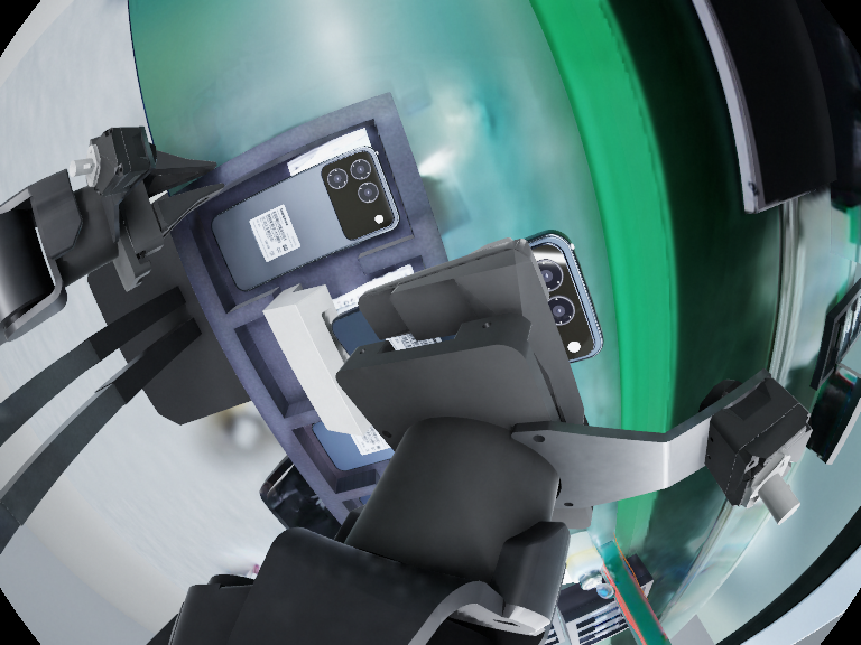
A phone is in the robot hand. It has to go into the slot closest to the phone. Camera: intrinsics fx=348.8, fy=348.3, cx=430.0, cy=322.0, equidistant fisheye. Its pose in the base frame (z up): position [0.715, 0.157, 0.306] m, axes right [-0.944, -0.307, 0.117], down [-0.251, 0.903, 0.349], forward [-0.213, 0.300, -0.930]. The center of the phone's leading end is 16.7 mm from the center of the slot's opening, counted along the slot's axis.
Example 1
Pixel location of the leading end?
(359, 363)
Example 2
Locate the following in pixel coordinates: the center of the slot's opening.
(347, 357)
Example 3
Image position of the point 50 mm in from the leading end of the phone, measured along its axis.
(414, 347)
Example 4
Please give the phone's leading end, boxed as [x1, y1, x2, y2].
[330, 327, 385, 398]
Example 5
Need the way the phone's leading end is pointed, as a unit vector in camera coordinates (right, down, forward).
[-0.82, 0.28, 0.50]
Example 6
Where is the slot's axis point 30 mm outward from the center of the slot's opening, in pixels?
(377, 356)
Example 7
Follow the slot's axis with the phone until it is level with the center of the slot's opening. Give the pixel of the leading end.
(343, 363)
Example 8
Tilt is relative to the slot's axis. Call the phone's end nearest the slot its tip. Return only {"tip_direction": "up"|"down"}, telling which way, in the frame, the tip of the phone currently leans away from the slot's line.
{"tip_direction": "down"}
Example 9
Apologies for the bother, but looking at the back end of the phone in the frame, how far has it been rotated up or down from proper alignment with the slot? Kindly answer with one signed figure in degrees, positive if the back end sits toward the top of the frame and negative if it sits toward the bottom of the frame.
+11°
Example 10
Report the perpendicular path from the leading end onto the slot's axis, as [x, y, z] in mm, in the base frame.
[-2.3, -3.2, -5.6]
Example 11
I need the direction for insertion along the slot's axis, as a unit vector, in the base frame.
[0.67, 0.49, -0.56]
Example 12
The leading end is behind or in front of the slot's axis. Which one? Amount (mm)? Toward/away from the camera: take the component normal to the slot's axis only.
In front, 5.0 mm
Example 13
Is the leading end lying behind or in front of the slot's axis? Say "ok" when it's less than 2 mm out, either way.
In front
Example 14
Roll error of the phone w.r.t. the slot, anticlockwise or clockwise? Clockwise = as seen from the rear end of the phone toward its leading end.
Anticlockwise
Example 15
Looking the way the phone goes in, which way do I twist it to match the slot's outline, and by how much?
Clockwise, 6°
